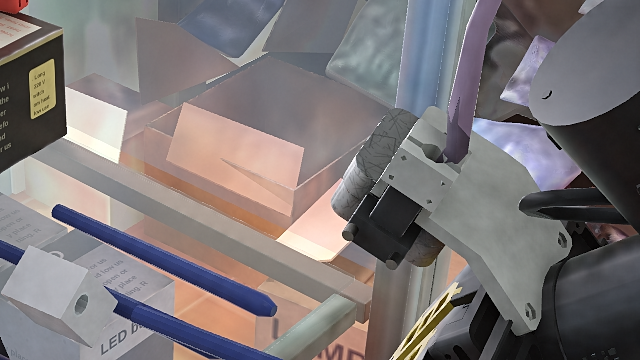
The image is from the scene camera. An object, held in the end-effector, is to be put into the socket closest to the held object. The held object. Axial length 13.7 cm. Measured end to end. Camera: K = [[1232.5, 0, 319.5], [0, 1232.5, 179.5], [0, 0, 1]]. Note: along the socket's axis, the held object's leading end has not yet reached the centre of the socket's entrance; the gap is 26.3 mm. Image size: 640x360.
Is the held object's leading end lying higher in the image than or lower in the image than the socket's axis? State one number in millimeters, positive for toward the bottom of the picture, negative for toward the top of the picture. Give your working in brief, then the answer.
Leading end at [135, 314], socket at [81, 304]
Gap along the axis ≈ 26.3 mm
Pushed straight in, it lands at [84, 292]
Its miss has a component of 12.6 px toward the top of the picture
Scale that way ≈ 2.38 px/mm
Offset = 12.6 / 2.38 = 5.3 mm
Answer: -5.3
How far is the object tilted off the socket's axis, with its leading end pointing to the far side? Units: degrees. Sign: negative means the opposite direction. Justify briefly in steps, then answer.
If it were straight, the object would be seen about 63° from end-on
It's seen about 67° from end-on
Its tail end leans 67 - 63 = 4° to the far side, so its leading end points to the near side
Answer: -4
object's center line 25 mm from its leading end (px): [188, 334]
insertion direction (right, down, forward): [-0.88, -0.31, 0.37]
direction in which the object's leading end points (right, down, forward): [-0.90, -0.31, 0.30]
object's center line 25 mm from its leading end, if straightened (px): [185, 335]
